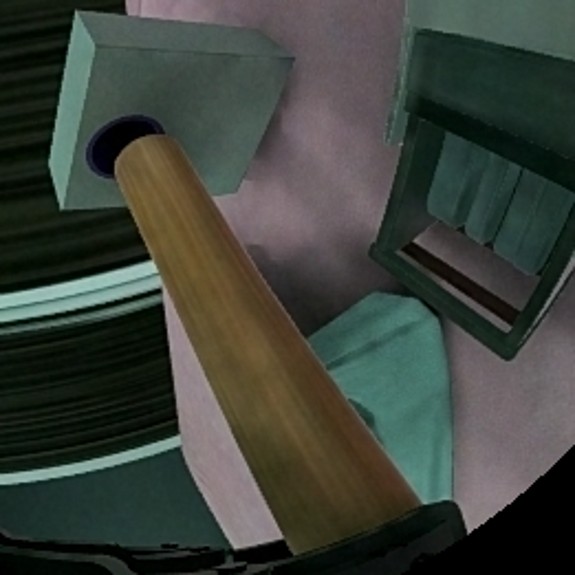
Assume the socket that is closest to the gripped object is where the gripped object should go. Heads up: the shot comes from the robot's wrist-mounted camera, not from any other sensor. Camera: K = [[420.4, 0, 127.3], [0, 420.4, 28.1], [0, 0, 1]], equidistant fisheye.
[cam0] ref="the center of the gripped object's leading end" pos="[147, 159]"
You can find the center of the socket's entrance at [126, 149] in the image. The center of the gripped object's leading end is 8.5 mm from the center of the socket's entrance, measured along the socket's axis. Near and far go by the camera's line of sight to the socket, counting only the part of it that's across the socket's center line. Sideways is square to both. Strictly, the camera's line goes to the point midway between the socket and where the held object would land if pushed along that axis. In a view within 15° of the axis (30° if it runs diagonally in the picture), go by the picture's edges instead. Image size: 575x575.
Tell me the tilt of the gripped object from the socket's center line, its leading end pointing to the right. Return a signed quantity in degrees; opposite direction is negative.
1
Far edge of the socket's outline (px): [138, 170]
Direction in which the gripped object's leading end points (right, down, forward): [-0.29, -0.40, 0.87]
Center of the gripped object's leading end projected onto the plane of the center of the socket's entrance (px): [139, 146]
